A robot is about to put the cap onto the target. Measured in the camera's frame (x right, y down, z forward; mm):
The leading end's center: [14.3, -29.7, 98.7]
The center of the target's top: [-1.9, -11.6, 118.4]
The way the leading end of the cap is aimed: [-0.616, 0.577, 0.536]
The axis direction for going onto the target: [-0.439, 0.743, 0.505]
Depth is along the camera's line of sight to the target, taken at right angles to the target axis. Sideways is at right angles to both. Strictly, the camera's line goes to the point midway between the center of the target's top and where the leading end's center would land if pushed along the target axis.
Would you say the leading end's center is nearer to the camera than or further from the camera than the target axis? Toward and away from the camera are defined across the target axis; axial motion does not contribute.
Nearer

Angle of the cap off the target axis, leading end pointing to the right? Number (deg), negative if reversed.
-14

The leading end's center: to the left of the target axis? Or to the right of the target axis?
Right

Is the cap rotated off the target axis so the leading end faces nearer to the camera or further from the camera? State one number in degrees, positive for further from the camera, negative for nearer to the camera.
4
